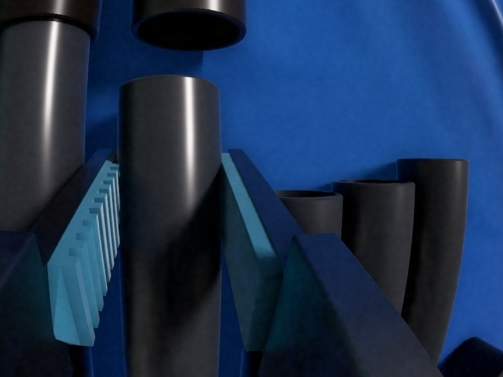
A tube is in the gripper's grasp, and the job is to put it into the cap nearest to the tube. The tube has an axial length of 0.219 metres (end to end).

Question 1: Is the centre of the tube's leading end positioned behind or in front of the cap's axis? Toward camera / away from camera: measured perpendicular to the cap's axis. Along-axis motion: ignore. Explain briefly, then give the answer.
Leading end at (168, 89), cap at (188, 33)
Gap along the axis ≈ 14.4 mm
Pushed straight in, it lands at (170, 35)
Its miss has a component of 2.4 px away from the viewer
Scale that way ≈ 1.41 px/mm
Offset = 2.4 / 1.41 = 1.7 mm
=> behind
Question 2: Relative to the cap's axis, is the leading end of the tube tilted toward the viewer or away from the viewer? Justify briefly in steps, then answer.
If it were straight, the tube would be seen about 78° from end-on
It's seen about 74° from end-on
Its tail end leans 78 - 74 = 4° toward the viewer, so its leading end points away from the viewer
=> away
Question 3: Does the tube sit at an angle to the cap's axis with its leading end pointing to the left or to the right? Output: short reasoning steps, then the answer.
Leading end at (168, 89)
50 mm back along its center line: (170, 292)
If it were straight, that would be at (165, 286)
The difference has a component of 5.8 px to the right
At about 3.95 px/mm, that's 5.8 / 3.95 = 1.5 mm
Its tail end leans asin(1.5 / 50) = 2° that way, so its leading end points to the left
=> left
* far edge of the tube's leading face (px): (169, 102)
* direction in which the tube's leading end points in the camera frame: [-0.01, -1.00, 0.02]
